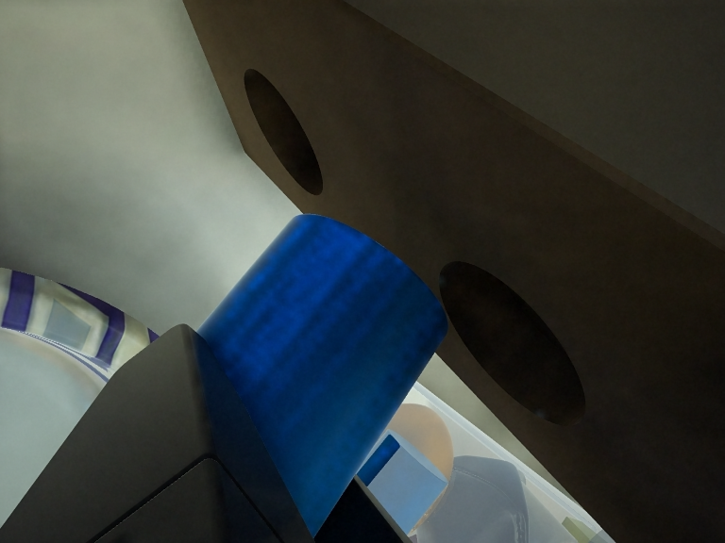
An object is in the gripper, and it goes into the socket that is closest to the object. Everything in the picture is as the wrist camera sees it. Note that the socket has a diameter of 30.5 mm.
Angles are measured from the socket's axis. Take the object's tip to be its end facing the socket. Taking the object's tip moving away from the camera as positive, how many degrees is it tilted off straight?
3.0°
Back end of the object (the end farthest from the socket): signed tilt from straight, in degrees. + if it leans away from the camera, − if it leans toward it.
-3.0°
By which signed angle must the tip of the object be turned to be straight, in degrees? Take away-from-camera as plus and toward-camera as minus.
-3.0°
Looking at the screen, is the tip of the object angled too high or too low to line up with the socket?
Too high
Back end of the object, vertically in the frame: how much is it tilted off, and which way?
18.2°, down
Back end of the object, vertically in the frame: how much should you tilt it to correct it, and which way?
18.2°, up
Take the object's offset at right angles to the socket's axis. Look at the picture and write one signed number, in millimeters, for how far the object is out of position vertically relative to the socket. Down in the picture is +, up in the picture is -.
-20 mm
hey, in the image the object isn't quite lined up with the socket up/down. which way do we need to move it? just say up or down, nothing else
down
